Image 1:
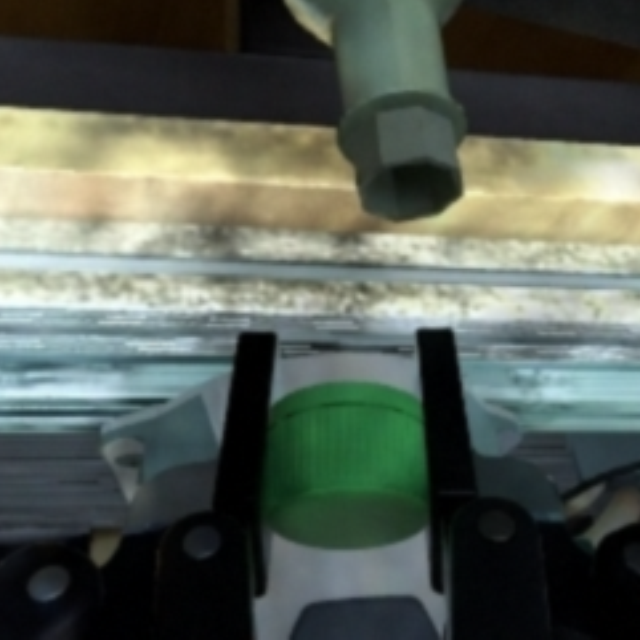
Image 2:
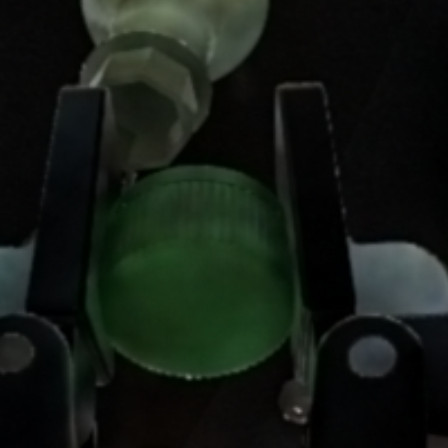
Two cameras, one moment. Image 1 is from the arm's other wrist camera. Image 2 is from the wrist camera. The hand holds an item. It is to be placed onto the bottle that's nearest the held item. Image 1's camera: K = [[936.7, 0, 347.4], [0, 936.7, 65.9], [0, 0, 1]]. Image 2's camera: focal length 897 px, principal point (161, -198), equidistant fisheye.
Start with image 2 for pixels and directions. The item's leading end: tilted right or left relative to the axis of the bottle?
Left

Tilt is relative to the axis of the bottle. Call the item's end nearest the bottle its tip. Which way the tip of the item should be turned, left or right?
It should be turned to the right.

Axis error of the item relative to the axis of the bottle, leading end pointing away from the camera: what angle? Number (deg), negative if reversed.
-1.4

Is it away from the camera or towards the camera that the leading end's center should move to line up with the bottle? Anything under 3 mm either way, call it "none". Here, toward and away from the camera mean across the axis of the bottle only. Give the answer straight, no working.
Away

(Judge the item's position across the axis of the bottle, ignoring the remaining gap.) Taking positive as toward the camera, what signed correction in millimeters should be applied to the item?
-7.3 mm
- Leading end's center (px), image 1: (347, 419)
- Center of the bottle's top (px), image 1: (411, 191)
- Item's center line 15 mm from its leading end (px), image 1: (349, 517)
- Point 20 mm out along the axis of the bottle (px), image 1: (426, 284)
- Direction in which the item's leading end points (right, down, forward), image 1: [-0.02, -0.70, 0.72]
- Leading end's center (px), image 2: (198, 240)
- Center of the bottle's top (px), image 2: (134, 123)
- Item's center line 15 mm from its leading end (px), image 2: (195, 311)
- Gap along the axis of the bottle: 41.2 mm
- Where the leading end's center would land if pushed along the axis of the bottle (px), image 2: (218, 107)
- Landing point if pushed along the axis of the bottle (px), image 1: (329, 207)
